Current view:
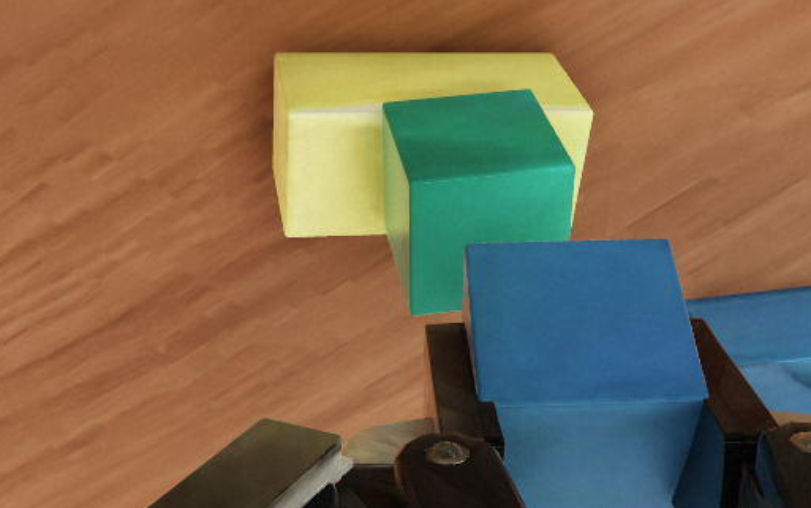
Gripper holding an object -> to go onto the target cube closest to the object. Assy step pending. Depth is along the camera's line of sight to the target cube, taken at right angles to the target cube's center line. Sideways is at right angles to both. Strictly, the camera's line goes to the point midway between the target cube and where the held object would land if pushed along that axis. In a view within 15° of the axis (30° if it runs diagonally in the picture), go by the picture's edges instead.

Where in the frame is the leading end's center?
[557, 309]

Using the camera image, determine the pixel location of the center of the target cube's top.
[491, 244]

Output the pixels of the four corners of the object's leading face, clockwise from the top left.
[464, 241], [669, 235], [638, 369], [458, 374]

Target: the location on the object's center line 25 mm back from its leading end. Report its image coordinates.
[579, 447]

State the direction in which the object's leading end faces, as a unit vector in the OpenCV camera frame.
[-0.02, -0.74, 0.67]

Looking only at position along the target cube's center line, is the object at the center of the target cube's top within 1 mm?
No

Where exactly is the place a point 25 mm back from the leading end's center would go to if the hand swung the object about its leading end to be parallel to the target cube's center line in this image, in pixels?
[609, 421]

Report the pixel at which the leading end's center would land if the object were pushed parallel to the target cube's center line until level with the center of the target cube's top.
[506, 200]

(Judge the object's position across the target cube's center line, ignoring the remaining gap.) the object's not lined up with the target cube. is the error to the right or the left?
to the right

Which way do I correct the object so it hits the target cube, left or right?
left

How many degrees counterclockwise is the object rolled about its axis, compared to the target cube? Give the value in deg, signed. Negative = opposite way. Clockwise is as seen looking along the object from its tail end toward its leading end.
+1

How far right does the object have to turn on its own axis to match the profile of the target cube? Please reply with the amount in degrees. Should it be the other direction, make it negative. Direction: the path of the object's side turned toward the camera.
+1

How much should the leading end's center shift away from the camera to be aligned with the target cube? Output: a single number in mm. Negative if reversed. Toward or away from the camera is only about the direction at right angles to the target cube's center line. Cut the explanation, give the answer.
+7.4

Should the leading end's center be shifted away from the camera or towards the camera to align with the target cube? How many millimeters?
Away, 7.4 mm

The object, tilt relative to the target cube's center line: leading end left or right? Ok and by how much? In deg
Right, 12°

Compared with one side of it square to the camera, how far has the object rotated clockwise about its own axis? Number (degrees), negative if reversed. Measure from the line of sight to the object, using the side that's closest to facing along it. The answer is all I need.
+11

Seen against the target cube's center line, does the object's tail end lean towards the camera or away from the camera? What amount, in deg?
Away, 7°

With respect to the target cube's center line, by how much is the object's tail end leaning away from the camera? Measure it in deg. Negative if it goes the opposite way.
+7
